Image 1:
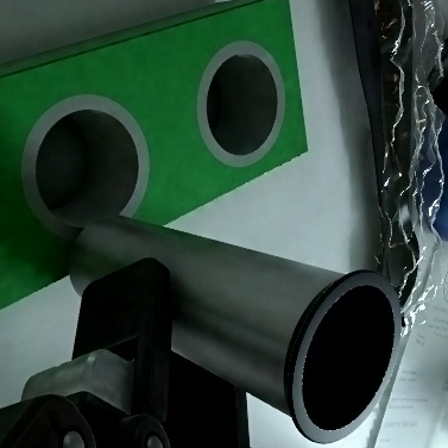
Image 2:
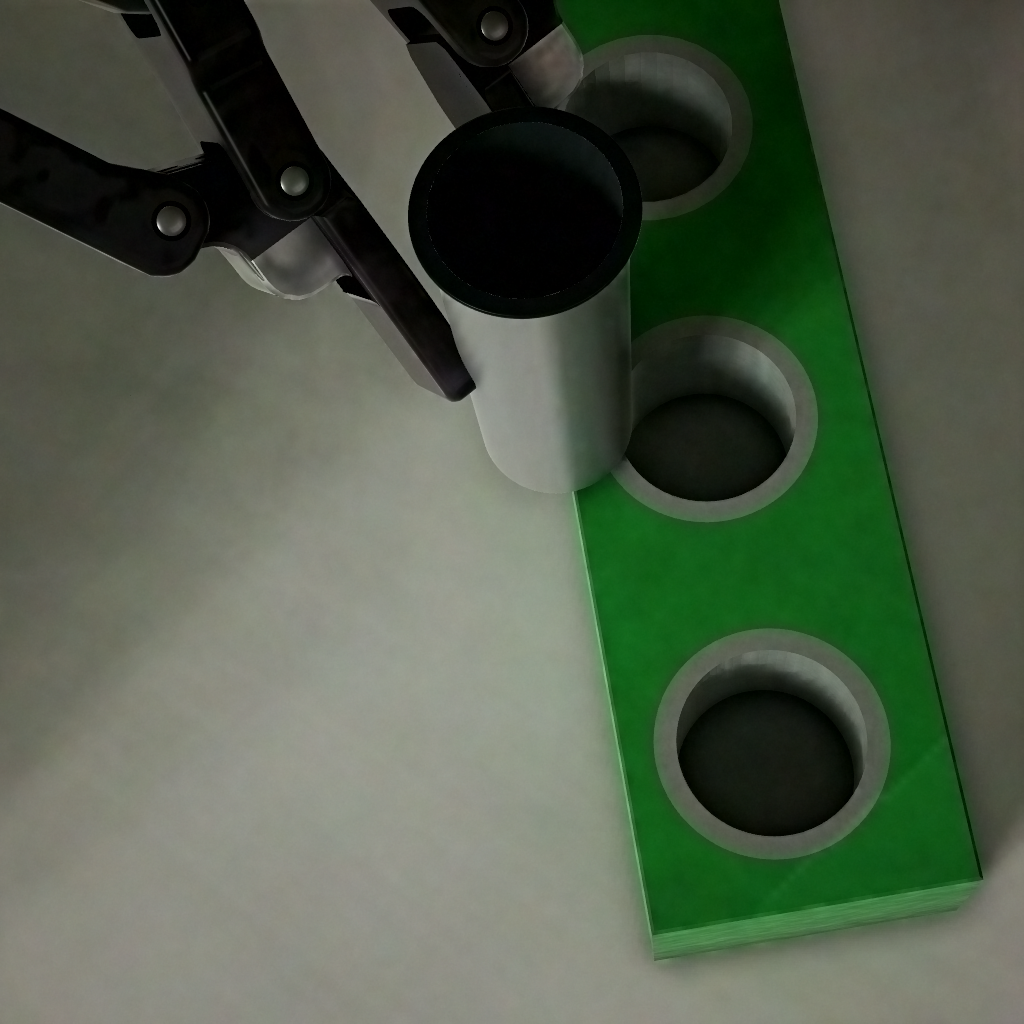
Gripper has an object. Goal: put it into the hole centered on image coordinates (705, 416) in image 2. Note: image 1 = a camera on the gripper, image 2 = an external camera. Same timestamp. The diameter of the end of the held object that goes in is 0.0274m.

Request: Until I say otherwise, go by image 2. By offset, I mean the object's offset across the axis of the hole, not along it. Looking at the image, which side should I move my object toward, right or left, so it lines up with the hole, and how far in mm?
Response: Right, 26 mm
